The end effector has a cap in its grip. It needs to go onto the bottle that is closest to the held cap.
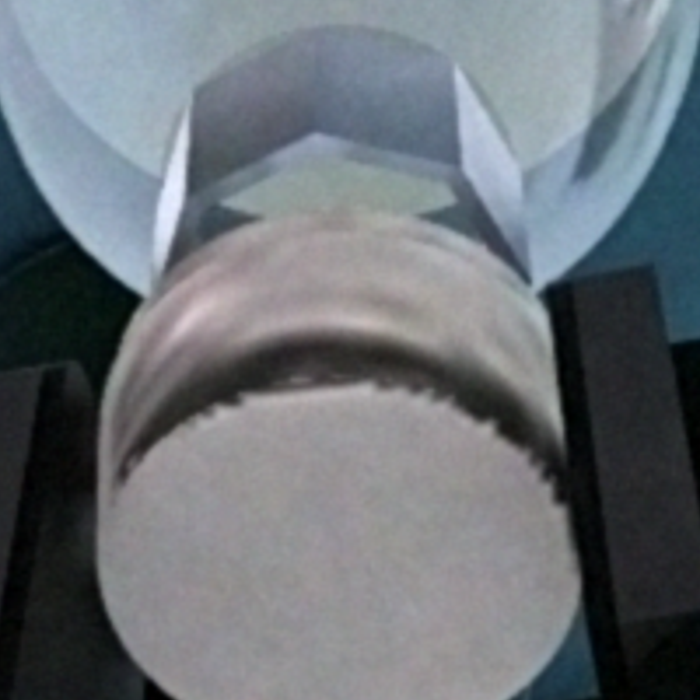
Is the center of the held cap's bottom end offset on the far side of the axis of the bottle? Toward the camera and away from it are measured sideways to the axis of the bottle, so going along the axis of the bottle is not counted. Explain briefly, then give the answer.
Leading end at (339, 398), bottle at (337, 302)
Gap along the axis ≈ 5.8 mm
Pushed straight on, it lands at (339, 350)
Its miss has a component of 48.4 px away from the camera
Scale that way ≈ 12.54 px/mm
Offset = 48.4 / 12.54 = 3.9 mm
So: Yes

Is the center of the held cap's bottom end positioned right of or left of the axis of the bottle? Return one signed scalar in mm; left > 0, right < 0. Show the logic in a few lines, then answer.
Leading end at (339, 398), bottle at (337, 302)
Gap along the axis ≈ 5.8 mm
Pushed straight on, it lands at (339, 350)
Its miss has a component of 1.7 px right
Scale that way ≈ 14.92 px/mm
Offset = 1.7 / 14.92 = 0.1 mm
So: -0.1

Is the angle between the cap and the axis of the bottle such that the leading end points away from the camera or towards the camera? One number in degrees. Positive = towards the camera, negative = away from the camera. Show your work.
If it were straight, the cap would be seen about 34° from end-on
It's seen about 35° from end-on
Its back end leans 35 - 34 = 1° away from the camera, so its leading end points towards the camera
So: 1

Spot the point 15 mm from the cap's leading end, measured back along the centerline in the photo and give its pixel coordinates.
(340, 537)

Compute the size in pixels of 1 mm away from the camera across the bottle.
12.7

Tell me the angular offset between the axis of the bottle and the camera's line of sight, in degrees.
32°

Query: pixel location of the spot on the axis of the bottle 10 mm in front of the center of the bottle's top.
(337, 385)

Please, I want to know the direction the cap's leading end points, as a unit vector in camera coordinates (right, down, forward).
[0.06, -0.59, 0.80]

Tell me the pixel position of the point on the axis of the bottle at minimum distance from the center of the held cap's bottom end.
(337, 349)

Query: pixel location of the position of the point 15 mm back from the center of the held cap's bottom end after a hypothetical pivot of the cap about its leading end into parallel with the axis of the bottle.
(339, 534)
